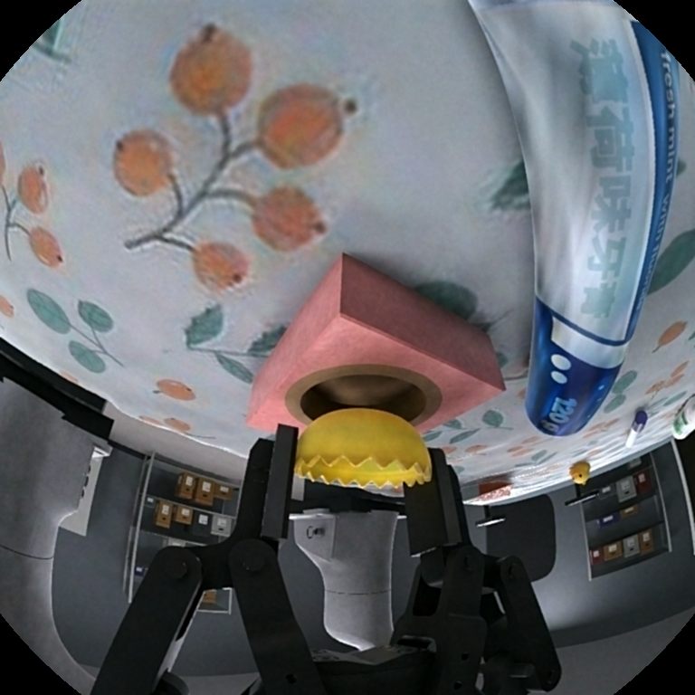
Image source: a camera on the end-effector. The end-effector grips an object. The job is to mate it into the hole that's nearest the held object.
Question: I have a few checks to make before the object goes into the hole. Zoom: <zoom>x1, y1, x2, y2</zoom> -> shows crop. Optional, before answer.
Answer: <zoom>240, 320, 490, 570</zoom>
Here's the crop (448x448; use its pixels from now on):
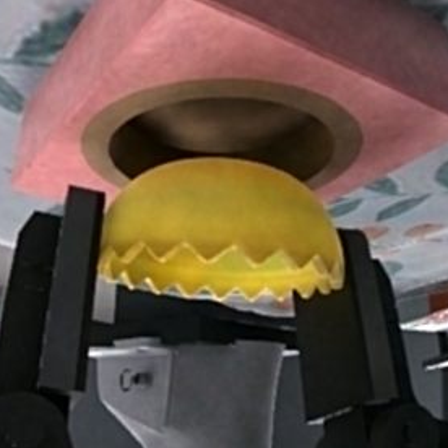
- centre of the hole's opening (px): [221, 158]
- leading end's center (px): [222, 178]
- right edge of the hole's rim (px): [334, 154]
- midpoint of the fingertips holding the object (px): [210, 252]
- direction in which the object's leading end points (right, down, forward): [0.08, -0.83, 0.55]
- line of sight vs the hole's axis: 64°
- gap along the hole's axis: 4.8 mm
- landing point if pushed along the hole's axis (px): [222, 157]
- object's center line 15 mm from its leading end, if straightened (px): [223, 250]
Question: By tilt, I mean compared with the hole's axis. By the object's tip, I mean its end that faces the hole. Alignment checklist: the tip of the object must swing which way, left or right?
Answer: left
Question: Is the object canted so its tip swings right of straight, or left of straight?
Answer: Right
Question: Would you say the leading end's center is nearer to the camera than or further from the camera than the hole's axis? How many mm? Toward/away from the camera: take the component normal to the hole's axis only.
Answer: nearer, 0.3 mm
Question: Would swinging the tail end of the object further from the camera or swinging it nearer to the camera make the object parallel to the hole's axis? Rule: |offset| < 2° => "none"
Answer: nearer
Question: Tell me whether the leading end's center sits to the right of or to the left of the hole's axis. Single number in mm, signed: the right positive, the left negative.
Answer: +0.1
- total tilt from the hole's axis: 6°
